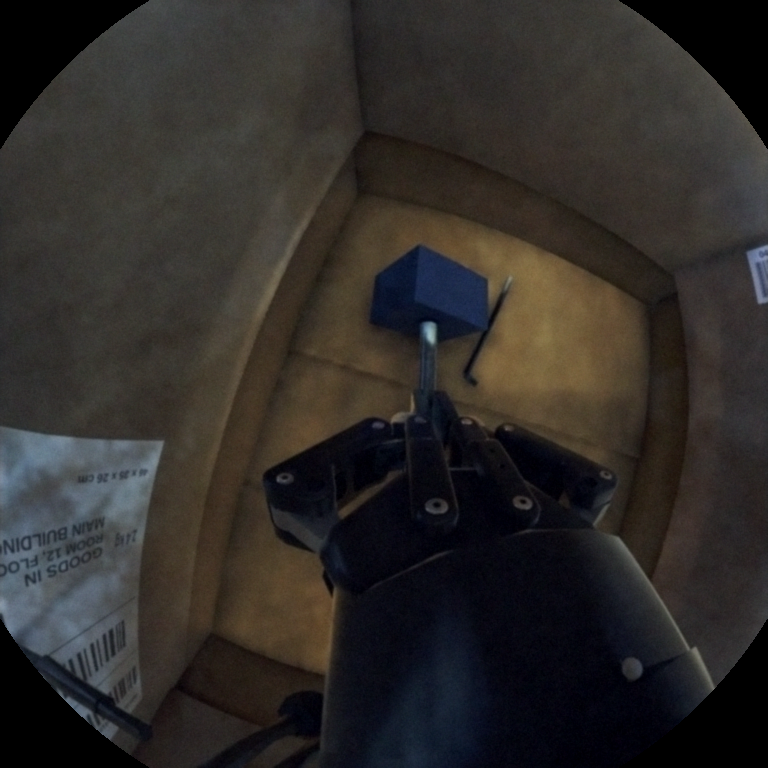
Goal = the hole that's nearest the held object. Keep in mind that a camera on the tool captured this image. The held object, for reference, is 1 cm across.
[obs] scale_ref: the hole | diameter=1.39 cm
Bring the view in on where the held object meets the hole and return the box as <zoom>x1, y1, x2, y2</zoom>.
<zoom>380, 290, 480, 390</zoom>
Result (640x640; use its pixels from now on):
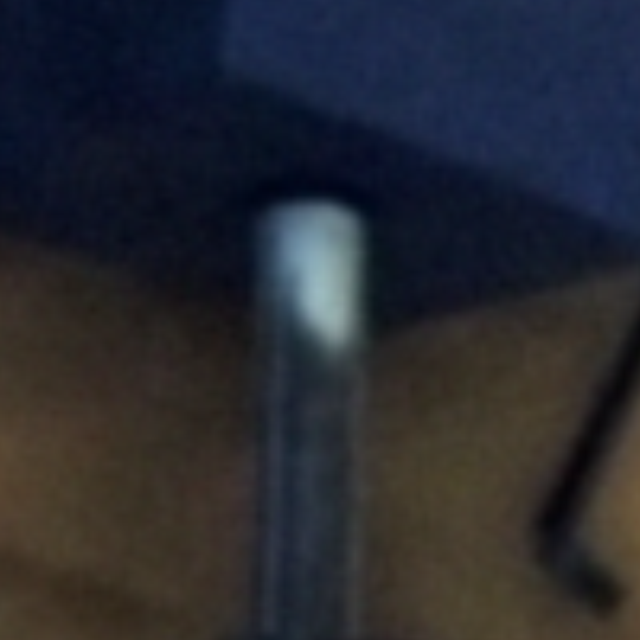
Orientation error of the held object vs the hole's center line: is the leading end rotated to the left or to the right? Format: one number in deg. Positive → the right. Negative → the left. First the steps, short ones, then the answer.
Leading end at (310, 219)
30 mm back along its center line: (304, 526)
If it were straight, that would be at (284, 525)
The difference has a component of 19.9 px to the right
At about 10.84 px/mm, that's 19.9 / 10.84 = 1.8 mm
Its back end leans asin(1.8 / 30) = 3° that way, so its leading end points to the left
=> -3
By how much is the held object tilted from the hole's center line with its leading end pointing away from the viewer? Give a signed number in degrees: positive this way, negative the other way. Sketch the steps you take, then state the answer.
If it were straight, the held object would be seen about 70° from end-on
It's seen about 70° from end-on
Its back end leans 70 - 70 = 0°
=> 0
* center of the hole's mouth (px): (312, 203)
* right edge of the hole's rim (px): (384, 209)
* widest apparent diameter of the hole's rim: 143 px
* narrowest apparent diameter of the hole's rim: 51 px
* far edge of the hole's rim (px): (310, 227)
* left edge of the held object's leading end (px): (258, 218)
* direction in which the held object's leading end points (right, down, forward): [0.05, -0.99, 0.16]
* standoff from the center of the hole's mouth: 2.4 mm
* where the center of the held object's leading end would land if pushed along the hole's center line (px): (312, 196)
